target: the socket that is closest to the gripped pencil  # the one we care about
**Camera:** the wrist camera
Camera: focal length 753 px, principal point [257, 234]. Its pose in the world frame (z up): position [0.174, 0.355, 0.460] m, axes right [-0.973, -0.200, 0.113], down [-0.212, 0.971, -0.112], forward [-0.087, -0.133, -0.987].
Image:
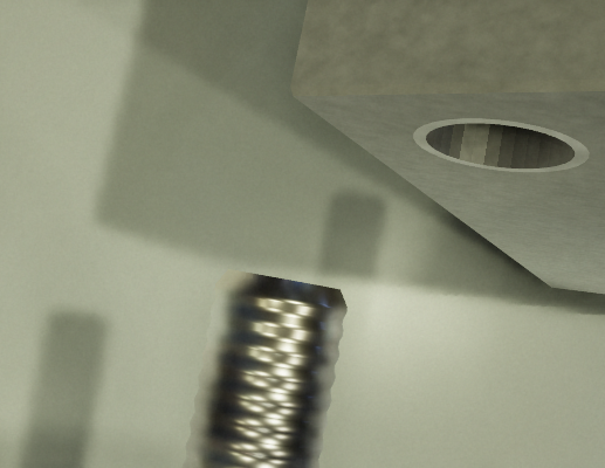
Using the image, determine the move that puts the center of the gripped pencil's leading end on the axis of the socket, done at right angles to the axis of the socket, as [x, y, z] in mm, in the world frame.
[-13.1, 0.0, -2.4]
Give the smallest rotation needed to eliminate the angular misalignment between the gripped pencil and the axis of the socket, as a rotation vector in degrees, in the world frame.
[4, 0, -2]
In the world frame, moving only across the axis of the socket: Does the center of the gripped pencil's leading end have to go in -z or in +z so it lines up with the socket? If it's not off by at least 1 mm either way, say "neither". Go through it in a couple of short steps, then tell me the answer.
Move right ≈ 12.0 mm, along [-0.97, 0.00, 0.26]
Move away from the camera ≈ 5.8 mm, along [-0.26, 0.00, -0.97]
z: 12.0 × 0.26 + 5.8 × -0.97 = -2.5 mm
=> -z
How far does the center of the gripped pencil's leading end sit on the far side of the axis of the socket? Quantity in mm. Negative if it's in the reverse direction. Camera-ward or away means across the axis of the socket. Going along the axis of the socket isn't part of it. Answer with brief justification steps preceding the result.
Leading end at [284, 279], socket at [498, 147]
Gap along the axis ≈ 12.2 mm
Pushed straight in, it lands at [321, 93]
Its miss has a component of 27.3 px toward the camera
Scale that way ≈ 4.72 px/mm
Offset = 27.3 / 4.72 = 5.8 mm
=> -5.8
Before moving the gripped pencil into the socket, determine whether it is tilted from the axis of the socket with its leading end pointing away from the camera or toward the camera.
toward
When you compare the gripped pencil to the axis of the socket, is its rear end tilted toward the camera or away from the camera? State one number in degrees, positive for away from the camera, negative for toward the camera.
4
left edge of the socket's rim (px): [425, 136]
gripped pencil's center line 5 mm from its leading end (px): [269, 359]
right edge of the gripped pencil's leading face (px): [350, 291]
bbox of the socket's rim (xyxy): [426, 123, 574, 168]
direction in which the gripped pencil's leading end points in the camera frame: [0.18, -0.98, 0.06]
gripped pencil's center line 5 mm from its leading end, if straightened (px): [268, 359]
